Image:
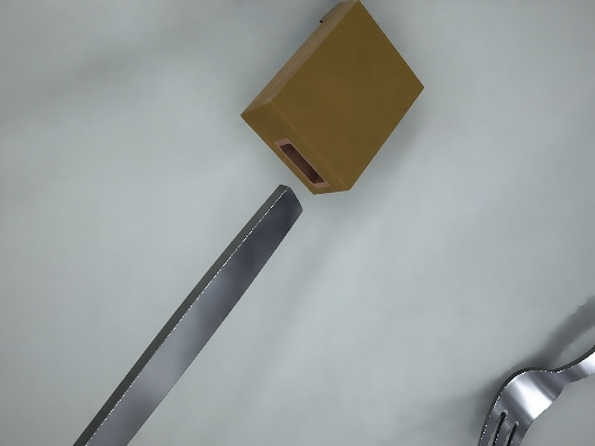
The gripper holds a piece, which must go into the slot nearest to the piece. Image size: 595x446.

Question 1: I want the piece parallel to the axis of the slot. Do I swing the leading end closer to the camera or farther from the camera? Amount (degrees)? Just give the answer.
closer, 0.5 deg

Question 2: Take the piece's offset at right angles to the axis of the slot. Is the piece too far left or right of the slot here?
right

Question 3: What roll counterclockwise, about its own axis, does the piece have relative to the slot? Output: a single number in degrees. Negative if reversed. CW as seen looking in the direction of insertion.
-23.6

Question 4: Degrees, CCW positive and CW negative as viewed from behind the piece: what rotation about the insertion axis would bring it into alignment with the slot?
23.6°

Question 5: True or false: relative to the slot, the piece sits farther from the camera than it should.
False

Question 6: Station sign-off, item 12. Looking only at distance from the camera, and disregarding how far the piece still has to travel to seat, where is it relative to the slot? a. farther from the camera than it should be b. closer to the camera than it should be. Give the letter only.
b

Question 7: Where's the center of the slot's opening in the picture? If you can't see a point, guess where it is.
(301, 164)

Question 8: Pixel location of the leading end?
(292, 196)

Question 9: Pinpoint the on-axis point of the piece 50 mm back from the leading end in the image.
(170, 355)

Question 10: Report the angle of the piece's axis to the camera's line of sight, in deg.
66.6 deg

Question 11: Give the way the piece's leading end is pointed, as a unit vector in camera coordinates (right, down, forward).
[0.56, -0.74, 0.37]

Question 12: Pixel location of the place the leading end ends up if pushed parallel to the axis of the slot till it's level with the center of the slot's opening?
(317, 164)

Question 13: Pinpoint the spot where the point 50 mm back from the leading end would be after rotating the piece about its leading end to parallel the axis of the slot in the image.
(169, 355)

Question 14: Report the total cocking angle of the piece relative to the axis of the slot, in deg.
0.5 deg
